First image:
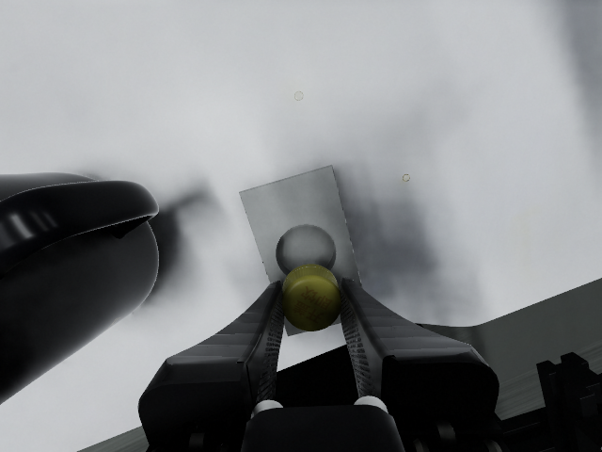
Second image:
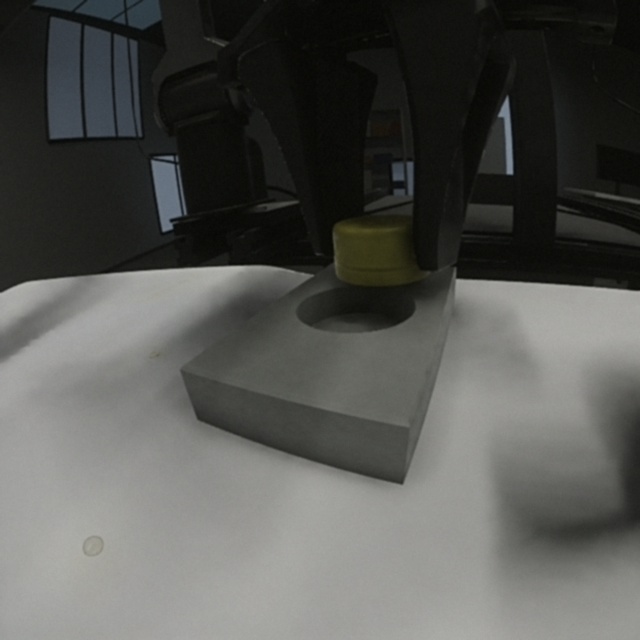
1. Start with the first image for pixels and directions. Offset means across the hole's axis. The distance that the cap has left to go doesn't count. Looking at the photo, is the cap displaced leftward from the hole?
No
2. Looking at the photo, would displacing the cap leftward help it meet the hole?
Yes
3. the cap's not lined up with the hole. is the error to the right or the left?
to the right
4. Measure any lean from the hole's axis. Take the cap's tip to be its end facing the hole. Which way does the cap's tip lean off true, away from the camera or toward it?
Away
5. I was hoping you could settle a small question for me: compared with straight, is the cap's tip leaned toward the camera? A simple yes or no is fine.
No
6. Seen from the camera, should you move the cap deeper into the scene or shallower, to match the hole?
Shallower
